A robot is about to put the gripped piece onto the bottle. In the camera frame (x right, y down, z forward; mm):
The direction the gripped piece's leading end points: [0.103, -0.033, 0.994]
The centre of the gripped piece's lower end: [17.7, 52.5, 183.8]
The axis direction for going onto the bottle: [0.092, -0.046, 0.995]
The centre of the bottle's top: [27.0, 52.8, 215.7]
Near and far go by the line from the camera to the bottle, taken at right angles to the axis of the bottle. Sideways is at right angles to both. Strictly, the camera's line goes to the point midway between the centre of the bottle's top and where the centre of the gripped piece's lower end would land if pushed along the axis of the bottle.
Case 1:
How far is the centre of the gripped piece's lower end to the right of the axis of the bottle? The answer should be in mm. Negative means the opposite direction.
-6.2
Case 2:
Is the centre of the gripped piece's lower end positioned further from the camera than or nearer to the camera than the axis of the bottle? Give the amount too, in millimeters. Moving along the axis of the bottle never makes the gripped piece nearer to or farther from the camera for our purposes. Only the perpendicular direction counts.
Nearer, 2.3 mm
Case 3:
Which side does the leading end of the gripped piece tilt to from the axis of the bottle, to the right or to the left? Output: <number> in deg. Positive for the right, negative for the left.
1
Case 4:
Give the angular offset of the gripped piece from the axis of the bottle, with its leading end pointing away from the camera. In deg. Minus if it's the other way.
1
